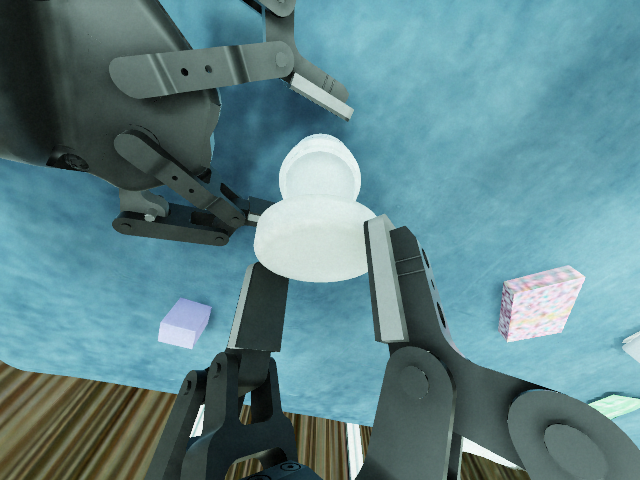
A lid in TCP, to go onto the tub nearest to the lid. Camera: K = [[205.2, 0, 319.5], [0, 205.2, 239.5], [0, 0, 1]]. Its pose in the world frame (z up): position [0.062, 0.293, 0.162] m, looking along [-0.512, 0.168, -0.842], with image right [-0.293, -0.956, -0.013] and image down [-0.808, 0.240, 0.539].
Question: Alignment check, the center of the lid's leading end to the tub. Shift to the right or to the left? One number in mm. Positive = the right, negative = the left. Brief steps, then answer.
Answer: Leading end at (319, 237), tub at (319, 189)
Gap along the axis ≈ 32.9 mm
Pushed straight on, it lands at (320, 207)
Its miss has a component of 1.1 px to the right
Scale that way ≈ 1.72 px/mm
Offset = 1.1 / 1.72 = 0.6 mm
Answer: -0.6

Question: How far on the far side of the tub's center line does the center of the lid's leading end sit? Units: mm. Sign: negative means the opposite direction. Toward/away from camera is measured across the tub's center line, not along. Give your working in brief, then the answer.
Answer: Leading end at (319, 237), tub at (319, 189)
Gap along the axis ≈ 32.9 mm
Pushed straight on, it lands at (320, 207)
Its miss has a component of 18.3 px further from the camera
Scale that way ≈ 1.64 px/mm
Offset = 18.3 / 1.64 = 11.2 mm
Answer: 11.2

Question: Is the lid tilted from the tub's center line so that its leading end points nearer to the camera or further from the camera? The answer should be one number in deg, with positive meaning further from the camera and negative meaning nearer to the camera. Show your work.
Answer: If it were straight, the lid would be seen about 32° from end-on
It's seen about 57° from end-on
Its tail end leans 57 - 32 = 25° further from the camera, so its leading end points nearer to the camera
Answer: -25

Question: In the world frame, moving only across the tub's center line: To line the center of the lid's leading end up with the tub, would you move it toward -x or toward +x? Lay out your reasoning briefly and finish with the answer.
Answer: Move to the right ≈ -0.6 mm, along [-0.33, -0.95, 0.00]
Move further from the camera ≈ -11.2 mm, along [-0.95, 0.33, 0.00]
x: -0.6 × -0.33 + -11.2 × -0.95 = 10.8 mm
Answer: +x

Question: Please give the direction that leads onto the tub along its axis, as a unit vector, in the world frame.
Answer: [0.00, 0.00, -1.00]

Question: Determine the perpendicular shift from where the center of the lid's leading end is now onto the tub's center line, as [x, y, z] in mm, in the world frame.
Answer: [10.8, -3.0, 0.0]

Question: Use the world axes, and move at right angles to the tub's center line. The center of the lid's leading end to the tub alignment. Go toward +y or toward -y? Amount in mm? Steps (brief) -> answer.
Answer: Move to the right ≈ -0.6 mm, along [-0.33, -0.95, 0.00]
Move further from the camera ≈ -11.2 mm, along [-0.95, 0.33, 0.00]
y: -0.6 × -0.95 + -11.2 × 0.33 = -3.1 mm
Answer: -y, 3.1 mm

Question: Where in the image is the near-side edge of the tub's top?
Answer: (321, 147)

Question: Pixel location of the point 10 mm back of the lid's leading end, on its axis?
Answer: (318, 256)

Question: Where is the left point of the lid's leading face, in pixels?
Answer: (258, 235)

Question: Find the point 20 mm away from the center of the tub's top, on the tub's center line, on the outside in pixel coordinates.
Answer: (319, 203)

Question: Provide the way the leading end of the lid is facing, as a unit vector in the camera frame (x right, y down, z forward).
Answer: [0.02, -0.84, 0.54]

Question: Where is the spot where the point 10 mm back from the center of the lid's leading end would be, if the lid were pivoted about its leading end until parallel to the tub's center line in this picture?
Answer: (318, 249)

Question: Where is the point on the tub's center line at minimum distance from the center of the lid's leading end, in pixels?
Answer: (318, 214)
